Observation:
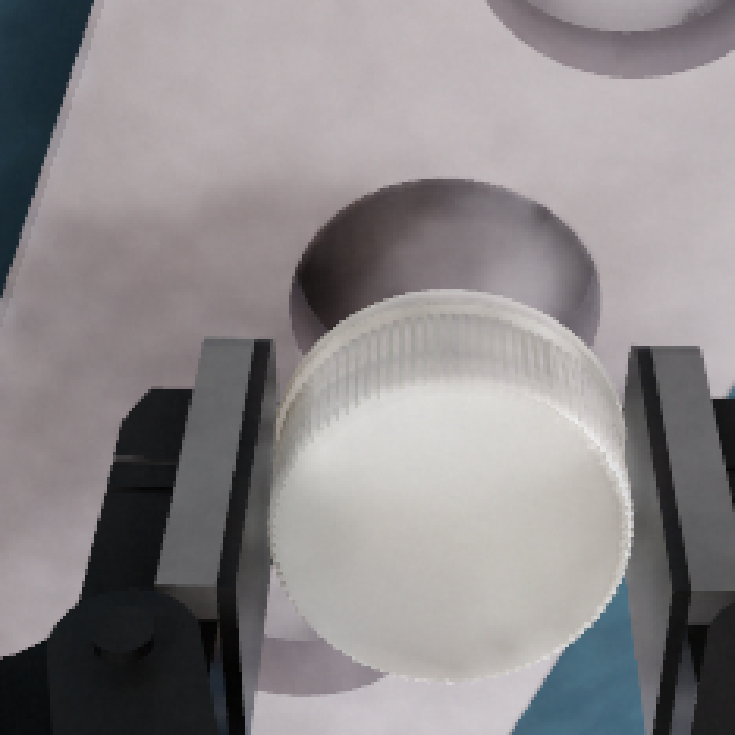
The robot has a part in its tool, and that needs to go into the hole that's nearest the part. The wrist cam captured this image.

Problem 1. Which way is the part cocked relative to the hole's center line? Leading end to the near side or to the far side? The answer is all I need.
Far side

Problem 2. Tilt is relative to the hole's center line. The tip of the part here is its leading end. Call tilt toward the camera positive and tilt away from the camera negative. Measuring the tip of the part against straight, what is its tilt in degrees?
-11°

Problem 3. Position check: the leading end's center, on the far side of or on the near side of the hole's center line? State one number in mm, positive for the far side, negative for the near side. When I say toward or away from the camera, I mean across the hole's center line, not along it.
-6

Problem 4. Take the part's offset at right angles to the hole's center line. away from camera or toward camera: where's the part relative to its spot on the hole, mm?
toward camera, 6 mm

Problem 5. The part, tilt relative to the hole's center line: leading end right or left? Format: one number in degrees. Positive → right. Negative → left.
0
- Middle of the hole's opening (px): (446, 310)
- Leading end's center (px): (450, 448)
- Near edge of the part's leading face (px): (448, 287)
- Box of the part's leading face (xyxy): [274, 289, 624, 592]
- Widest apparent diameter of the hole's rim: 311 px
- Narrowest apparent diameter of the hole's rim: 249 px
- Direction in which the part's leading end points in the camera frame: [-0.05, -0.46, 0.89]
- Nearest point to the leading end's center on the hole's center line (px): (447, 488)
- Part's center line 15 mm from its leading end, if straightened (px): (450, 548)
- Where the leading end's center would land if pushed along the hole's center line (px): (448, 271)
